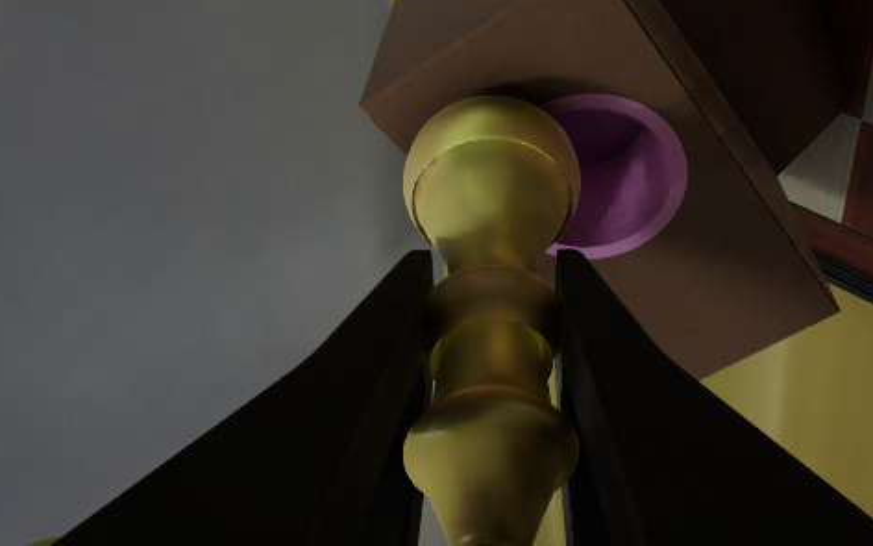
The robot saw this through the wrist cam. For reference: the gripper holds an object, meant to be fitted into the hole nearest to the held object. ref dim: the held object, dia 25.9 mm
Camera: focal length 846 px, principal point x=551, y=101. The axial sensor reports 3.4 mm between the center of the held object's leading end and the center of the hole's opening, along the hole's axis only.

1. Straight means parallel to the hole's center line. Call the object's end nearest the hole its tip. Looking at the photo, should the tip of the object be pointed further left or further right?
It should be pointed further right.
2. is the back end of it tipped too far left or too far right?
right
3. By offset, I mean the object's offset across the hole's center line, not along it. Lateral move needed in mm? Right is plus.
15 mm
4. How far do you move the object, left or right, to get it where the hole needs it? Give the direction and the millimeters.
15 mm right
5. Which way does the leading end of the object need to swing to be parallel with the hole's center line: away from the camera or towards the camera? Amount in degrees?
Away, 1°
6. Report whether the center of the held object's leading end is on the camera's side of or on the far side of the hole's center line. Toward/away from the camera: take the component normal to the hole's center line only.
Camera's side
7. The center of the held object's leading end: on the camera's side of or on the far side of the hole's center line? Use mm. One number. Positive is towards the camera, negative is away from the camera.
6
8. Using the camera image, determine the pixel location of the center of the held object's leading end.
x=492, y=163
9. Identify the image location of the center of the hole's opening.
x=588, y=181
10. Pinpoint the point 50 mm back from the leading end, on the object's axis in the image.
x=491, y=443
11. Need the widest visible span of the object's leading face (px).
165 px
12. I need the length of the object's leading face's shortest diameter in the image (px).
136 px
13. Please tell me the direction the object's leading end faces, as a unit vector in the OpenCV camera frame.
[-0.06, -0.50, 0.86]
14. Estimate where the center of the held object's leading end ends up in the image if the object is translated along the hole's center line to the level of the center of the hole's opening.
x=493, y=152
